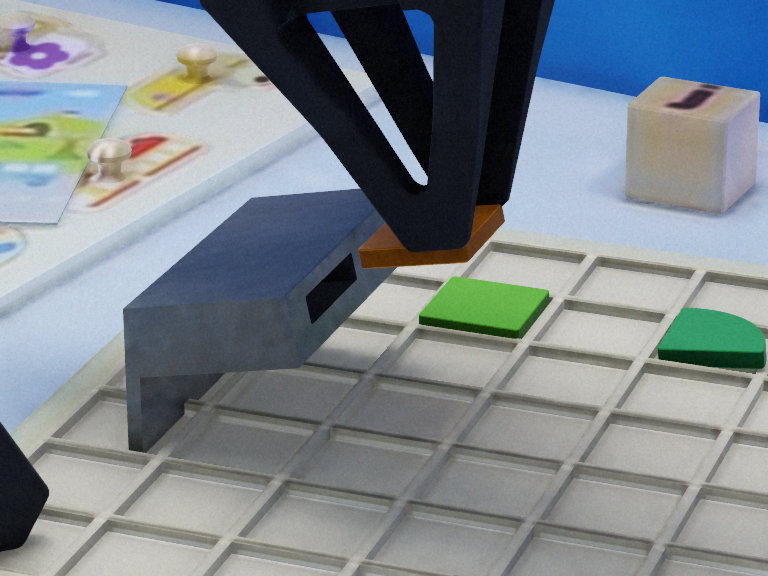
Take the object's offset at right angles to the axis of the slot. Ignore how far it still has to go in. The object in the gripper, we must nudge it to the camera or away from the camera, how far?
To the camera, 10.0 mm.
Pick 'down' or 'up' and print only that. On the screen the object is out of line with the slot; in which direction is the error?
up
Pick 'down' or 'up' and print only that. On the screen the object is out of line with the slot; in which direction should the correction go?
down
